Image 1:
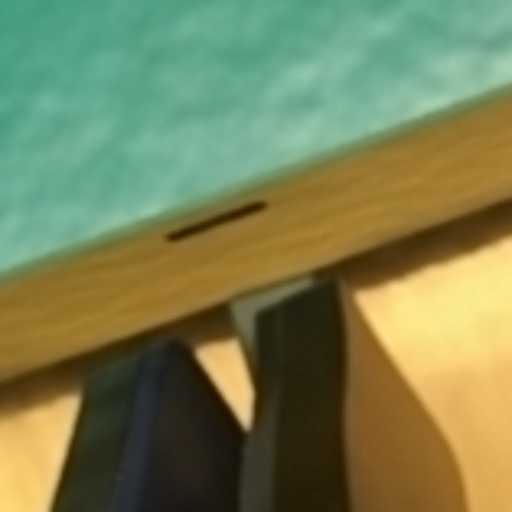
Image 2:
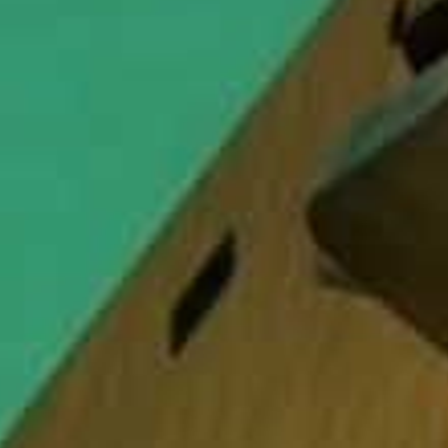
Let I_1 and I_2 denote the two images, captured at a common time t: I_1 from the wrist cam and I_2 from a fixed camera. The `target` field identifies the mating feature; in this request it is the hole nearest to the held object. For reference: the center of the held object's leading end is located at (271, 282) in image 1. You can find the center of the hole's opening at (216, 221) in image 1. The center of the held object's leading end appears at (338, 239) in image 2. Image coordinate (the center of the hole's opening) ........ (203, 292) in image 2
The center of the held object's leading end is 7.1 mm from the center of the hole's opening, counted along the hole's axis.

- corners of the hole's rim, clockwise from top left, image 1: (160, 237), (260, 200), (270, 206), (173, 242)
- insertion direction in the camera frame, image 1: [-0.30, -0.88, 0.37]
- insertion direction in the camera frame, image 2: [-0.91, -0.21, 0.35]
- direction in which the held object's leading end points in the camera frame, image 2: [-0.91, -0.20, 0.37]
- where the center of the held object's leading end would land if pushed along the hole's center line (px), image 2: (226, 215)
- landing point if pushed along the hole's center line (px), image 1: (246, 202)
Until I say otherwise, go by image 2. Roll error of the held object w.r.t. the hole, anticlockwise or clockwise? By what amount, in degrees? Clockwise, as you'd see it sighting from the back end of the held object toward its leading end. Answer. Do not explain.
5 deg clockwise
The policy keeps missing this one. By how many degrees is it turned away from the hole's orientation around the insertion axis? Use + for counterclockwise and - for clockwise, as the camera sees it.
-5°
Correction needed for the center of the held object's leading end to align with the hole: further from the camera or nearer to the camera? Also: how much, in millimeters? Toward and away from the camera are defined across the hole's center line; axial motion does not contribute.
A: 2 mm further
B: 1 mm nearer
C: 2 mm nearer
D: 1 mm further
B
